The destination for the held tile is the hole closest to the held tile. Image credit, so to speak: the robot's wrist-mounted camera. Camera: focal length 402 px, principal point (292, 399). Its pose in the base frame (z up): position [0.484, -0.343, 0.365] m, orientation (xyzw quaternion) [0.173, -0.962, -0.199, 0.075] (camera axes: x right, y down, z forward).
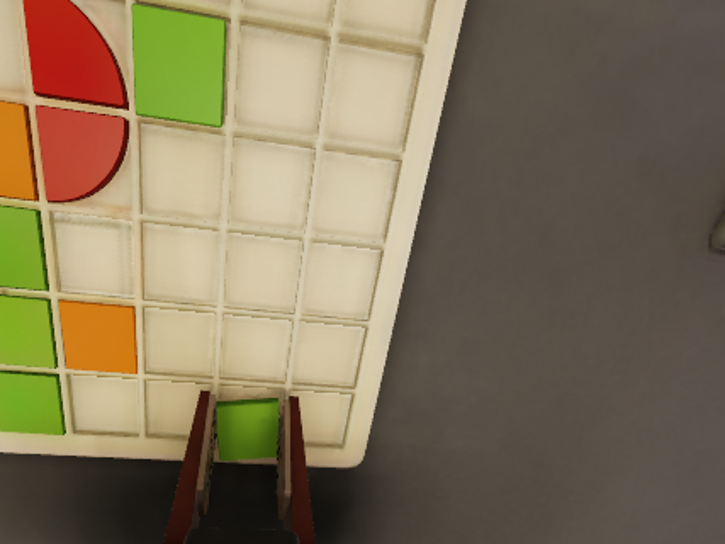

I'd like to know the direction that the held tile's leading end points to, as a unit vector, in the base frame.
[0.00, -0.02, -1.00]
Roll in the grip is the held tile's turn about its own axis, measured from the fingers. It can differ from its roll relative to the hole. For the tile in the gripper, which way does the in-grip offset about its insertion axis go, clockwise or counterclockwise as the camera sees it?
counterclockwise
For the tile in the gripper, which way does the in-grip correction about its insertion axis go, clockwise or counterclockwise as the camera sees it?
clockwise
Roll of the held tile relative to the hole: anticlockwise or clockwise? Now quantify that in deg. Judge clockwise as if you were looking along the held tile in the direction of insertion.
Anticlockwise, 9°
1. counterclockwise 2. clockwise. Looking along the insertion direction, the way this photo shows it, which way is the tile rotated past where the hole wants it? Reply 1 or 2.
1
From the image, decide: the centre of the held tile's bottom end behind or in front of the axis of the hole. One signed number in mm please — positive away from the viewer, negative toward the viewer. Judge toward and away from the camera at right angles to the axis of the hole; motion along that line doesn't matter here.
4.9
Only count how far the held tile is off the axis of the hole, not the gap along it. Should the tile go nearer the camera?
Yes
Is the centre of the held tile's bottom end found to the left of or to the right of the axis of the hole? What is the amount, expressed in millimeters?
Left, 0.1 mm
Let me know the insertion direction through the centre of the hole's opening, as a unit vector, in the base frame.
[0.00, 0.00, -1.00]
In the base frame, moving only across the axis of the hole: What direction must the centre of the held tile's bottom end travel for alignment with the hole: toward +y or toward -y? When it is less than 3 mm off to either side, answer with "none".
-y
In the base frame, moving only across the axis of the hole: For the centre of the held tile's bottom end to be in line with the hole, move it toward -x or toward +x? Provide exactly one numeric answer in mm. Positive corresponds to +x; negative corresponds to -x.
1.3
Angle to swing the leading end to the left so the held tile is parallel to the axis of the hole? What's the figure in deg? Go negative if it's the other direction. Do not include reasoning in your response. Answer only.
0
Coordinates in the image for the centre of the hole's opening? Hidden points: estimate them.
(249, 416)
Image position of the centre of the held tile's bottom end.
(248, 427)
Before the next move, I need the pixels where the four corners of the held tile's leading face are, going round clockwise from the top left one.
(213, 401), (278, 397), (281, 451), (220, 455)
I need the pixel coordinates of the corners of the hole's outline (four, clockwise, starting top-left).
(218, 383), (285, 389), (277, 446), (215, 441)
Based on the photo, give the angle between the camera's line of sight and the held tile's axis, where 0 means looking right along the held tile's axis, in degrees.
29°
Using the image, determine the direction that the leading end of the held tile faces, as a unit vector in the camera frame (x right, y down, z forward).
[-0.07, -0.43, 0.90]
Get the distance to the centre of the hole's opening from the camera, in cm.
16.8 cm
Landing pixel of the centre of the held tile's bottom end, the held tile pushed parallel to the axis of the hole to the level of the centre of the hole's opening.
(248, 426)
